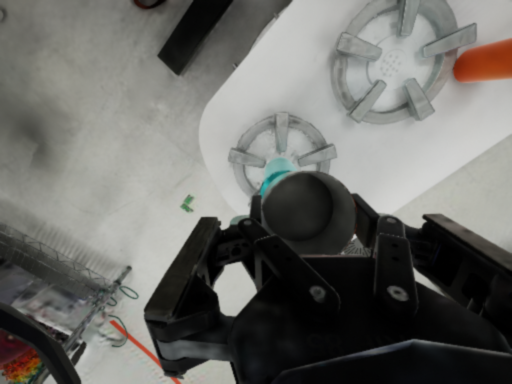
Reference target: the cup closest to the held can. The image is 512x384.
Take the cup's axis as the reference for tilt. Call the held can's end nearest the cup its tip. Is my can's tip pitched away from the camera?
Yes.

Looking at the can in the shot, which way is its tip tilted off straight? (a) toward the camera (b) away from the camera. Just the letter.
b

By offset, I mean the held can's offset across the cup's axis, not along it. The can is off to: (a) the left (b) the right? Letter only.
b

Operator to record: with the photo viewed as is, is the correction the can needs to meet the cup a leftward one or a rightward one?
Leftward

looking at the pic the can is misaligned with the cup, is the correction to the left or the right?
to the left

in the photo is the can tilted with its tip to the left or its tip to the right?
left

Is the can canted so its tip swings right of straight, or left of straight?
Left

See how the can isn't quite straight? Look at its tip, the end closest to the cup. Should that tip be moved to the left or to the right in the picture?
Right

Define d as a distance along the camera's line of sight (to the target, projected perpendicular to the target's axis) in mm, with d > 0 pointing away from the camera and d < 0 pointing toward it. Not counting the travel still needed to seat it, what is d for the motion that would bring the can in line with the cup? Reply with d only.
-8.7

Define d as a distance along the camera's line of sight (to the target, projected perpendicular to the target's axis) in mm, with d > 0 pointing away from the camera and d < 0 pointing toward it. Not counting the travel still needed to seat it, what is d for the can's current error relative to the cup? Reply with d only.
8.7

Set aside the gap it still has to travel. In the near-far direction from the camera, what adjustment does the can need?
Move it nearer the camera.
